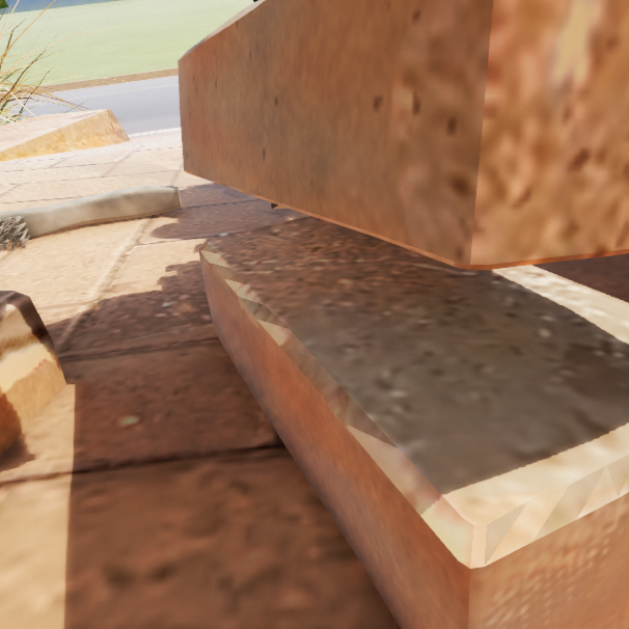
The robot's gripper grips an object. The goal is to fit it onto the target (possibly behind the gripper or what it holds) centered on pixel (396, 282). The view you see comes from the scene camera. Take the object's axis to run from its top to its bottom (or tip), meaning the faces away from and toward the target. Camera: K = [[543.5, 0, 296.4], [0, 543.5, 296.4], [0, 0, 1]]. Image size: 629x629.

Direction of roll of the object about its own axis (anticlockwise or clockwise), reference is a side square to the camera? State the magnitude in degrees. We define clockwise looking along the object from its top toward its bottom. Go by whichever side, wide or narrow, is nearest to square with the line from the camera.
31 deg anticlockwise

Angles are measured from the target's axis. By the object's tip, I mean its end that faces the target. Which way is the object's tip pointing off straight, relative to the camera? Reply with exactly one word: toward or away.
toward

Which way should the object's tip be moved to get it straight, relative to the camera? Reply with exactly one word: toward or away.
away

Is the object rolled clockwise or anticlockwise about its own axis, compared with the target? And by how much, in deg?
1 deg clockwise

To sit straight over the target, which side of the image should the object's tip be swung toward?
Right

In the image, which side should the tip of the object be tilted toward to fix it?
Right
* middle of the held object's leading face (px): [392, 187]
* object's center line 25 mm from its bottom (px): [396, 104]
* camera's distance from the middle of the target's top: 19.1 cm
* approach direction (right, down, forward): [0.11, 0.90, 0.42]
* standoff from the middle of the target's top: 33.4 mm
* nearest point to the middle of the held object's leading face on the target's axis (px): [393, 186]
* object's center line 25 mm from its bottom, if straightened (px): [389, 105]
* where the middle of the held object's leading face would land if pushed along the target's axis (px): [396, 283]
